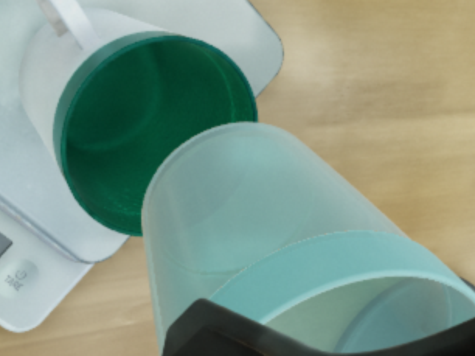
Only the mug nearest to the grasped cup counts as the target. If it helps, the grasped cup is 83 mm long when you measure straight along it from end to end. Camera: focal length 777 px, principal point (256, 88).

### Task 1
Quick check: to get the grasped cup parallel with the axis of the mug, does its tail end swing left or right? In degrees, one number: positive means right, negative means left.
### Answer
7.9
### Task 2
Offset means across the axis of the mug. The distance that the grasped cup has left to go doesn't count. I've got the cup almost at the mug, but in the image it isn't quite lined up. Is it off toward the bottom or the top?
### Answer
bottom
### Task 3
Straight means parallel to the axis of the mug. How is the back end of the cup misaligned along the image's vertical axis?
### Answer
Tilted down
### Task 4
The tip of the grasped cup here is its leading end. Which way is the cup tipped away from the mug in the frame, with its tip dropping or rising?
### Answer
rising
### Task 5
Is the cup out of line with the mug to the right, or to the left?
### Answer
right
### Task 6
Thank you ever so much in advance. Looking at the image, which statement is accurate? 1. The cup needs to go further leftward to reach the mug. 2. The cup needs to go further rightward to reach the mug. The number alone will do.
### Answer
1
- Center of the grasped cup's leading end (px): (231, 201)
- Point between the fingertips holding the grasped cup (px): (199, 318)
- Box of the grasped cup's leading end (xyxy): [141, 119, 315, 275]
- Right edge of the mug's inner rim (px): (255, 125)
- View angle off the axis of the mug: 27.5°
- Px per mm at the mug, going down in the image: 2.7
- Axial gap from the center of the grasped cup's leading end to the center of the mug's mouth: 52.1 mm
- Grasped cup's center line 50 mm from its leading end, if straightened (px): (318, 273)
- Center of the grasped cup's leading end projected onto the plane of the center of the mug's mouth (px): (168, 148)
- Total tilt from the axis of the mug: 13.4°
